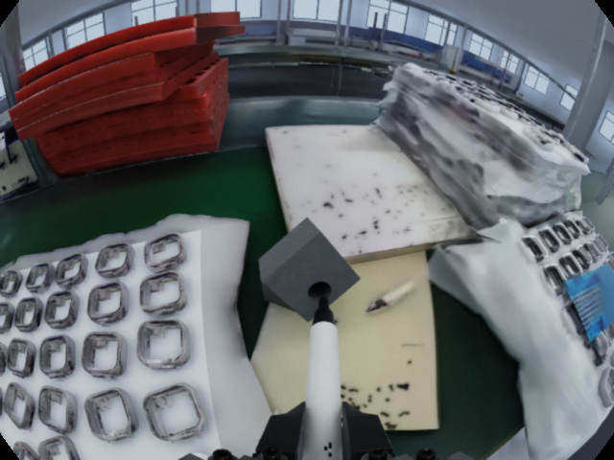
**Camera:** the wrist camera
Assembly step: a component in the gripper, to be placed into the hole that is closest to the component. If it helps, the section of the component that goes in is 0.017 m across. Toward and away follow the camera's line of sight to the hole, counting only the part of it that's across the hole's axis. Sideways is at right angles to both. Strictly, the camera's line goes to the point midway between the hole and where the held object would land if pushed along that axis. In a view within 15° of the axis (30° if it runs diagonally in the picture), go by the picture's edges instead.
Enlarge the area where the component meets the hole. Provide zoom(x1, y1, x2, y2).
zoom(290, 260, 400, 370)
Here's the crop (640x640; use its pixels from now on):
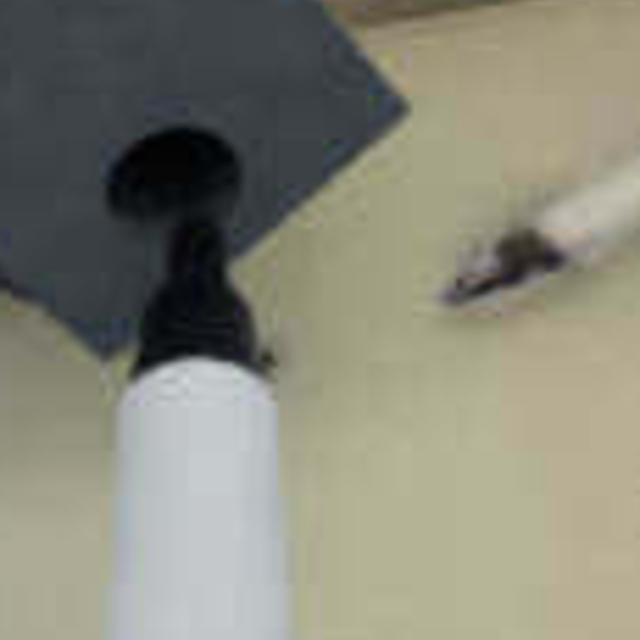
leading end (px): [196, 218]
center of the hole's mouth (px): [174, 189]
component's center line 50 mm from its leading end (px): [197, 535]
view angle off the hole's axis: 34.0°
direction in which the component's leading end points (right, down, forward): [0.05, -0.43, 0.90]
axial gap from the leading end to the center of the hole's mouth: 11 mm
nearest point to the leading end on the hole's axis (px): [197, 231]
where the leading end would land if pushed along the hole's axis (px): [174, 177]
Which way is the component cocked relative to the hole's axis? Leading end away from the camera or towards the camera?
towards
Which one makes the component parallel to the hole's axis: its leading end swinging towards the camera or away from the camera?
away
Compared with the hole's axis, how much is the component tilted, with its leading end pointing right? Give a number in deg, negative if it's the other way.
17.8
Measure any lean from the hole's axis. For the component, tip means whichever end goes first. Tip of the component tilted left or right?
Right
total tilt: 17.9°
